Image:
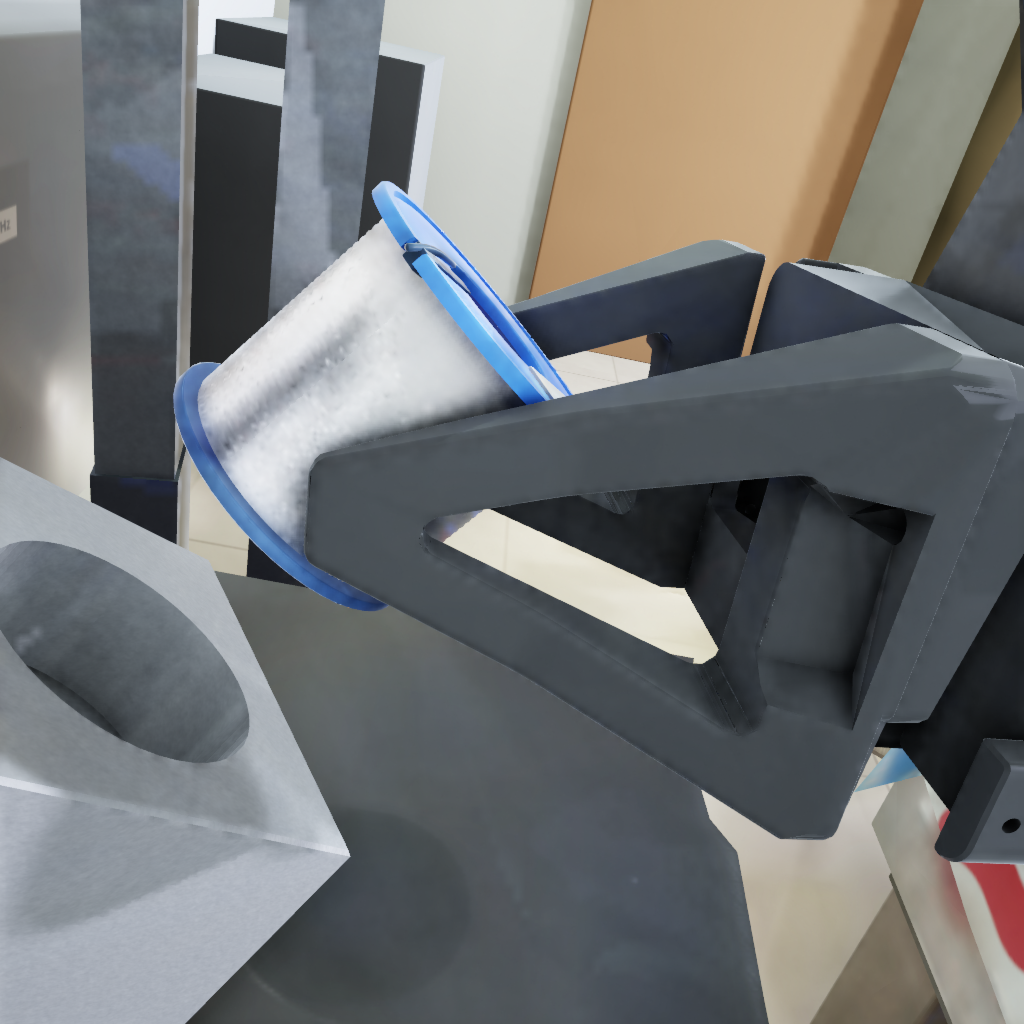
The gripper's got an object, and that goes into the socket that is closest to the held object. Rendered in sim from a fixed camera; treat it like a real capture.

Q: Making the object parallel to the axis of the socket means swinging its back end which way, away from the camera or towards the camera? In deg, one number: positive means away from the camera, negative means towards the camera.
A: 10

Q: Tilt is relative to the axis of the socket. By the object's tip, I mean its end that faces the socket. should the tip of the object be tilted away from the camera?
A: no

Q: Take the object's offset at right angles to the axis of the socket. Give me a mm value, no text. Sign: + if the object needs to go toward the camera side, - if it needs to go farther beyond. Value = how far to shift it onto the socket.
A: -3.0

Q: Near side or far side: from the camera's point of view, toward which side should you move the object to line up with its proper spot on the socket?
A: Far side

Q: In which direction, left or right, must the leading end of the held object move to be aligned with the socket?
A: left

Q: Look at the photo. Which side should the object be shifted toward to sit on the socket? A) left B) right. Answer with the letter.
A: A

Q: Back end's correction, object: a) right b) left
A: b
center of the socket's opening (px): (129,646)
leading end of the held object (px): (294,488)
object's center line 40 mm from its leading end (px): (490,323)
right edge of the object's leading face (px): (394,596)
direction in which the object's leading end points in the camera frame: [-0.77, 0.60, 0.21]
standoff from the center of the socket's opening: 38.2 mm
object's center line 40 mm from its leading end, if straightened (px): (470,301)
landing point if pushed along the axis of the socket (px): (132,660)
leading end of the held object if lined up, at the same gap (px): (288,477)
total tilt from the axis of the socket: 11 deg
